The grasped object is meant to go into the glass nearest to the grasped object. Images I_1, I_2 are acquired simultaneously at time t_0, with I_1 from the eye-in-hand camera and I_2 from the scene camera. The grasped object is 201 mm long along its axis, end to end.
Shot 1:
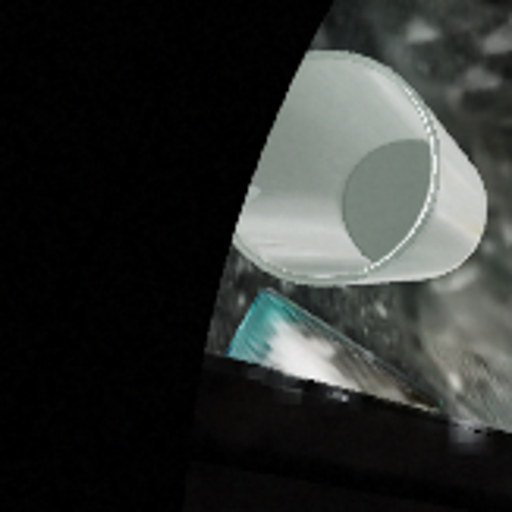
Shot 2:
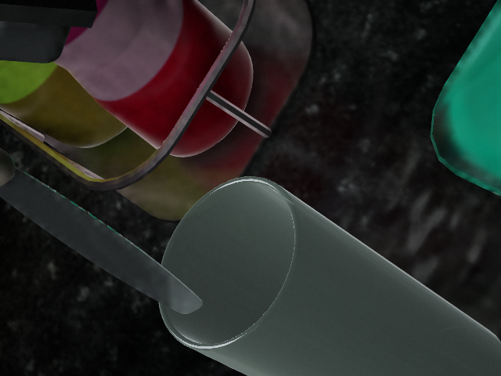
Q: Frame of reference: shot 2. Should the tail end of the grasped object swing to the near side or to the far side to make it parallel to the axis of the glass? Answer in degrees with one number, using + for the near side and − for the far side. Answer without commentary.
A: -9

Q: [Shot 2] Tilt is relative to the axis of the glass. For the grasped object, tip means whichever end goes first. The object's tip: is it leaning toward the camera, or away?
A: away

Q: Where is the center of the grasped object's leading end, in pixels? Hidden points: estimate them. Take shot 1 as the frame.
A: (247, 185)

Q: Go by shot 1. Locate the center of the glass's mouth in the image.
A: (316, 165)

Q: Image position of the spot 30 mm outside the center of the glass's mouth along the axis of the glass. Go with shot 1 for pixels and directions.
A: (283, 152)

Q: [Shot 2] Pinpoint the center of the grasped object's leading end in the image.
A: (195, 309)

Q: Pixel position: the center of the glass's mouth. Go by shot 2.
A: (226, 261)

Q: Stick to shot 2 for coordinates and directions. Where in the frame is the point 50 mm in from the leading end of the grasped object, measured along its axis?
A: (117, 260)

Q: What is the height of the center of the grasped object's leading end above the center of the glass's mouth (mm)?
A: 2.9 mm

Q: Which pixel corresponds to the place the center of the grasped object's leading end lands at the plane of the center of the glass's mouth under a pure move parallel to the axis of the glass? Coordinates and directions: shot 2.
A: (200, 312)

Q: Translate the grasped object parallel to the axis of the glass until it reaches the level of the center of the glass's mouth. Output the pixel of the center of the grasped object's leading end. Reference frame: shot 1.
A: (251, 186)
